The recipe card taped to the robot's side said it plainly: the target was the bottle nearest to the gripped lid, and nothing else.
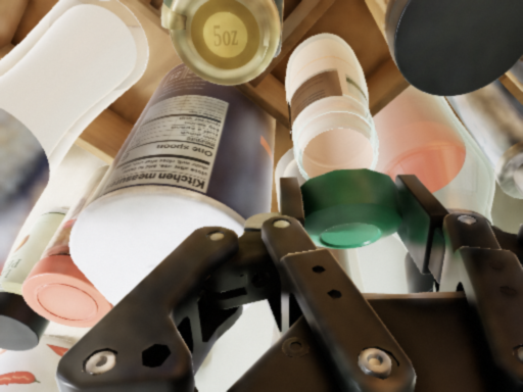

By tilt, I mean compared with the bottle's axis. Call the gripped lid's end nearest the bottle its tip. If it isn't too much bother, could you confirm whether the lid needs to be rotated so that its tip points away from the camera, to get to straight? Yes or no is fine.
Yes
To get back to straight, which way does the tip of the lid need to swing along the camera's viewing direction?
Away from the camera
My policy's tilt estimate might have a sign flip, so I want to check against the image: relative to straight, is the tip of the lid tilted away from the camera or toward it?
The tip is tilted toward the camera.
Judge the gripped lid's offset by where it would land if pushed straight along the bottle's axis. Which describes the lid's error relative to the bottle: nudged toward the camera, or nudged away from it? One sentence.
It's nudged away from the camera.
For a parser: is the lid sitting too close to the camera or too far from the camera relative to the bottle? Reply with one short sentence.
It is too far from the camera.
